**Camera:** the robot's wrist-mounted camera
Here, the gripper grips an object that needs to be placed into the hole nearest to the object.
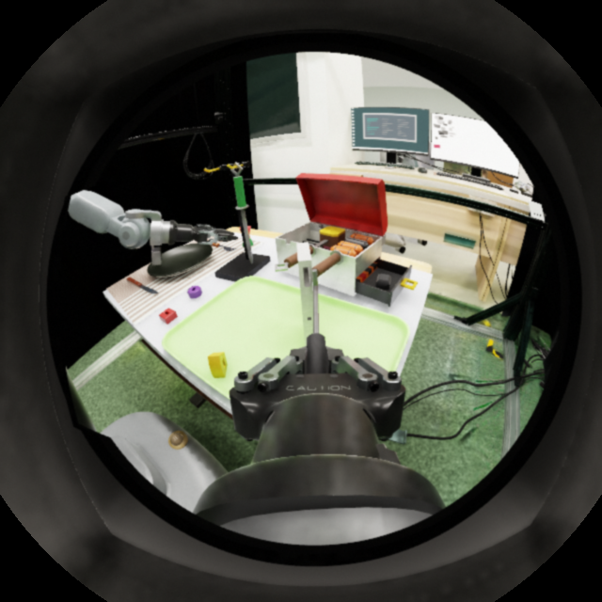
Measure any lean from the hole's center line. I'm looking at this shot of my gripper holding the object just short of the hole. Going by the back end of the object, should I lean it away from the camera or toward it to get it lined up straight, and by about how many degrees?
Toward the camera, 3.6°

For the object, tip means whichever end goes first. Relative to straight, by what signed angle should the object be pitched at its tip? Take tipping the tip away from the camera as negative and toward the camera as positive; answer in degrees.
-3.6°

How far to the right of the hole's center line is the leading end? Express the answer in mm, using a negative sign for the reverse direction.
+10.2

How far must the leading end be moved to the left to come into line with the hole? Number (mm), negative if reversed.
+10.2

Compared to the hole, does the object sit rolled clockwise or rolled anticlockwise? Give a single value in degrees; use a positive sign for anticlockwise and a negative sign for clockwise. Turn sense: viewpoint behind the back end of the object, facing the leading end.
+1.6

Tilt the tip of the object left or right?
Left

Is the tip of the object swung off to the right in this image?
Yes.

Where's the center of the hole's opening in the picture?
(306, 277)

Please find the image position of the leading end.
(315, 277)

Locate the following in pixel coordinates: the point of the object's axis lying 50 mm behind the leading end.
(315, 304)

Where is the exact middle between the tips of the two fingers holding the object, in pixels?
(316, 348)

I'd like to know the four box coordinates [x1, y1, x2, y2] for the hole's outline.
[303, 267, 310, 287]

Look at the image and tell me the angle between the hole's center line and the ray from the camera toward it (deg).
30.4 degrees

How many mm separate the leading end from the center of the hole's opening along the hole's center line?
3.1 mm

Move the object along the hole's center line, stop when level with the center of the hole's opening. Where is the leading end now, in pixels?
(314, 276)

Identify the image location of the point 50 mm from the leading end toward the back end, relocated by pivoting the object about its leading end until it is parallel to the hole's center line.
(319, 301)
